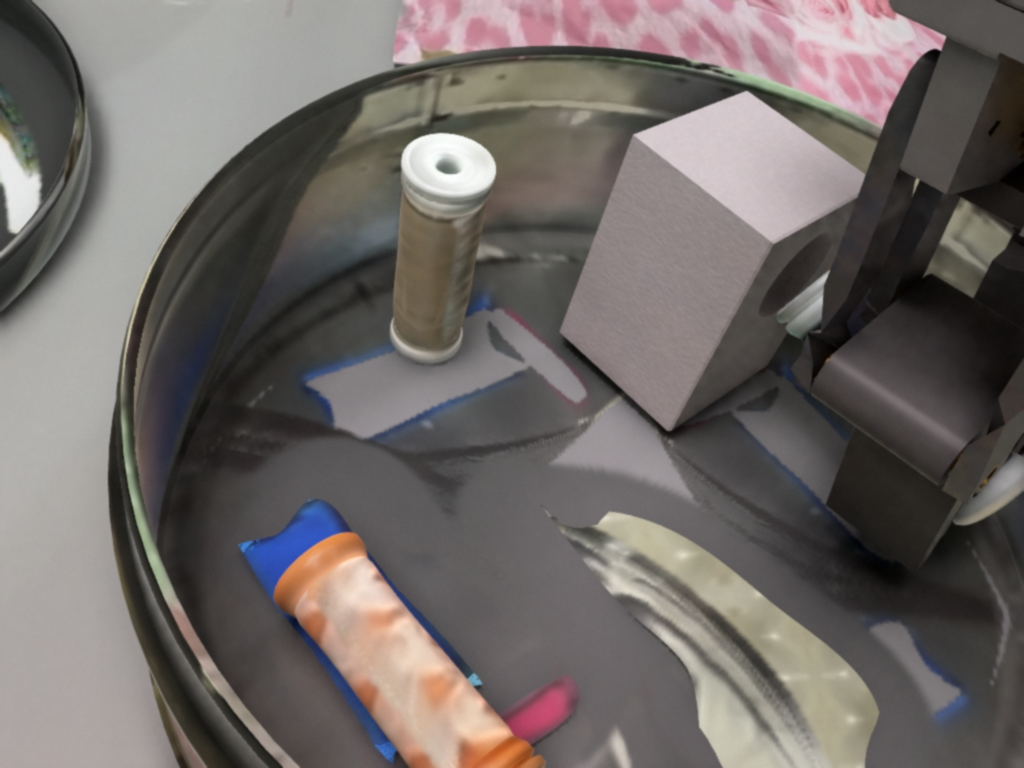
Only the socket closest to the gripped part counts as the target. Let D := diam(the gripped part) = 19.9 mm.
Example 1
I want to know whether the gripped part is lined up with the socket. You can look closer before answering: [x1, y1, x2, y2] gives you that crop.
[554, 120, 1024, 590]
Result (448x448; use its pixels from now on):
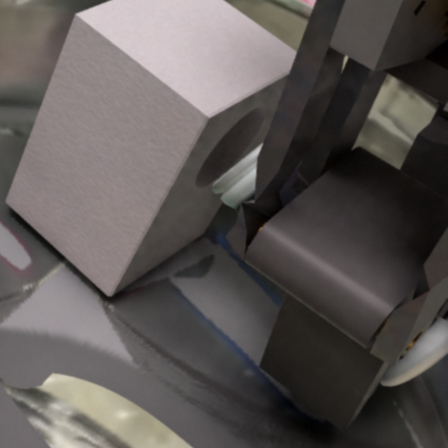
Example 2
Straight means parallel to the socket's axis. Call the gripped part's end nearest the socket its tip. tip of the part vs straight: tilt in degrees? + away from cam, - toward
-12°
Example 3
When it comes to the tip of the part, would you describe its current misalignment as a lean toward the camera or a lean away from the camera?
Toward
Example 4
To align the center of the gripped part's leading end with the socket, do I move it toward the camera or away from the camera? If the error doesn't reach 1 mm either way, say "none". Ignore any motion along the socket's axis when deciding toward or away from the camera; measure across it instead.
none
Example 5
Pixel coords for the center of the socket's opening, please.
[230, 148]
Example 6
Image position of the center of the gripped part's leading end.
[245, 158]
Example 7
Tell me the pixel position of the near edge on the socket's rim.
[220, 140]
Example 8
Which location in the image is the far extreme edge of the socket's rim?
[240, 155]
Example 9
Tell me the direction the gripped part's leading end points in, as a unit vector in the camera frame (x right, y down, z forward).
[-0.62, -0.77, 0.14]
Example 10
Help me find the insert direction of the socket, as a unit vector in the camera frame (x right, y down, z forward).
[-0.66, -0.65, 0.38]
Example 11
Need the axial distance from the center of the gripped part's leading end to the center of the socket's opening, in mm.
4.1 mm
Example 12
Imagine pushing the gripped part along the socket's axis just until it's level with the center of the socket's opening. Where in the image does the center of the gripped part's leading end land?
[231, 147]
